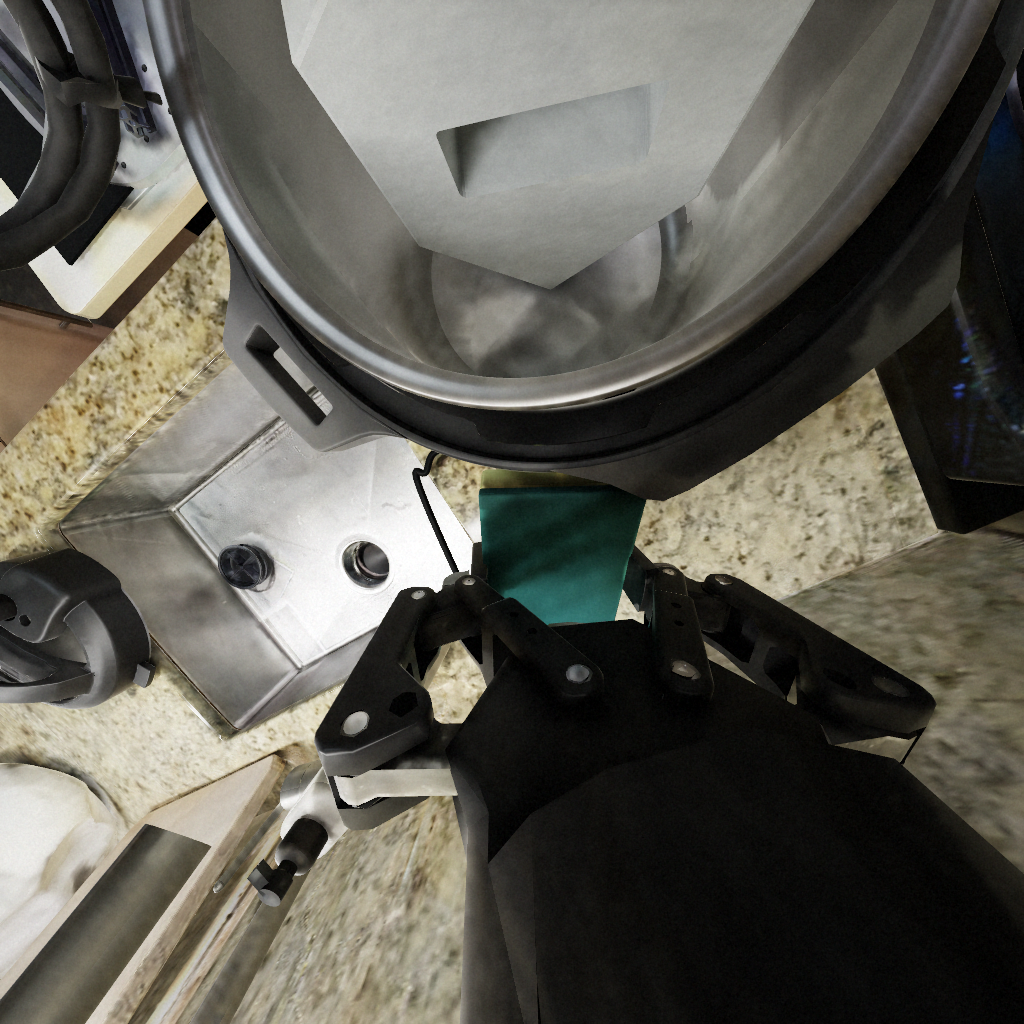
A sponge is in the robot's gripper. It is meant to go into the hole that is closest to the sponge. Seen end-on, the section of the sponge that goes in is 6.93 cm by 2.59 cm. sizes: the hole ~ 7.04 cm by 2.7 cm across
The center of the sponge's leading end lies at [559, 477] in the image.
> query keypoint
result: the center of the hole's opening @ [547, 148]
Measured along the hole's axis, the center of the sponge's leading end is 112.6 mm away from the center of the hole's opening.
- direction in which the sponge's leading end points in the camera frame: [-0.01, -0.85, -0.53]
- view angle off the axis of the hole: 53 degrees
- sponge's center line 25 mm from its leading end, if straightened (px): [561, 533]
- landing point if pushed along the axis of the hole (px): [548, 149]
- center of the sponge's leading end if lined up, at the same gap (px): [559, 477]

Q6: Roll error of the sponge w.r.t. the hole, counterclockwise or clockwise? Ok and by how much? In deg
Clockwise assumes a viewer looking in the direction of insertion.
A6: clockwise, 10 degrees

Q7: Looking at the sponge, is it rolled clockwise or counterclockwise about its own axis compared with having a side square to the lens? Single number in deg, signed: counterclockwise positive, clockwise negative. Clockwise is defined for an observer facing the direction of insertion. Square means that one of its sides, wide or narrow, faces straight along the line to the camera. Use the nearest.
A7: -13

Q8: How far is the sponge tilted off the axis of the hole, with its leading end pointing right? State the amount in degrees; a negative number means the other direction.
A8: 6

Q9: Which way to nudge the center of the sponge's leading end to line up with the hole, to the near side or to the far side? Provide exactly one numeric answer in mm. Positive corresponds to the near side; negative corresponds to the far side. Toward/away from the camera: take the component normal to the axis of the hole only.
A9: 0.4

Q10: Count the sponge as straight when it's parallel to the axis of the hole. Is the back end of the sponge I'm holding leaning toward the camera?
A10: No.

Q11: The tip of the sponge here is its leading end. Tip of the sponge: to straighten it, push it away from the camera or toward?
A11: Away
